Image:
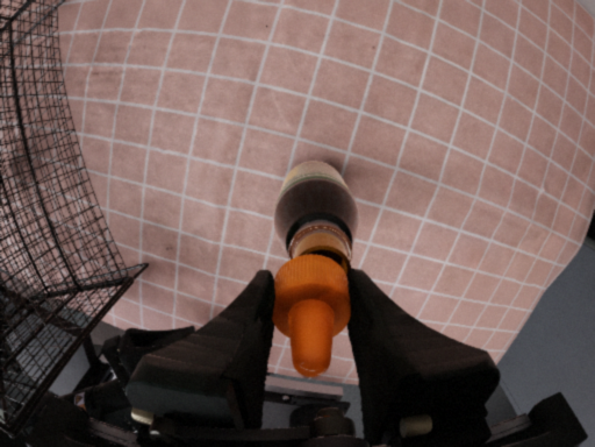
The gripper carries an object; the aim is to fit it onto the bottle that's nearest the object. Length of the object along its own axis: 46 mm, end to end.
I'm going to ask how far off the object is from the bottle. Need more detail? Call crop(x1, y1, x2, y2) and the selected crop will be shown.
crop(240, 180, 470, 410)
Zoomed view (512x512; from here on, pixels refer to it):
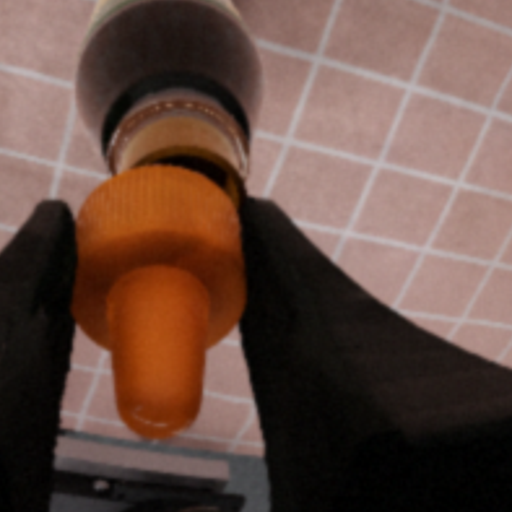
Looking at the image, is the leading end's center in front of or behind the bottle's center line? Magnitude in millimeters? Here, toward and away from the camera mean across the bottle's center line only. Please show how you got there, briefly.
Leading end at (157, 236), bottle at (181, 205)
Gap along the axis ≈ 3.3 mm
Pushed straight on, it lands at (157, 226)
Its miss has a component of 19.5 px away from the viewer
Scale that way ≈ 4.47 px/mm
Offset = 19.5 / 4.47 = 4.4 mm
So: Behind, 4.4 mm
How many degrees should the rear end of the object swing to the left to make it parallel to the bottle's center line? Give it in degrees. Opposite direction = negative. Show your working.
Leading end at (157, 236)
30 mm back along its center line: (160, 348)
If it were straight, that would be at (159, 341)
The difference has a component of 0.5 px to the right
At about 6.68 px/mm, that's 0.5 / 6.68 = 0.1 mm
Its rear end leans asin(0.1 / 30) = 0° that way
So: 0
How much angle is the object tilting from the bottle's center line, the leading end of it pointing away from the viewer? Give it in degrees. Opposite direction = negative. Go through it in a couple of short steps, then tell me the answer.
If it were straight, the object would be seen about 32° from end-on
It's seen about 35° from end-on
Its rear end leans 35 - 32 = 3° away from the viewer, so its leading end points toward the viewer
So: -3
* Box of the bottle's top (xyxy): [115, 145, 248, 260]
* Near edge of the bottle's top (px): (178, 145)
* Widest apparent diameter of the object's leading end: 165 px
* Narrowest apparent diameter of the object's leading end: 134 px
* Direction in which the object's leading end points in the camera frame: [0.02, -0.38, 0.92]
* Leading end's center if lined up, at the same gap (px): (182, 214)
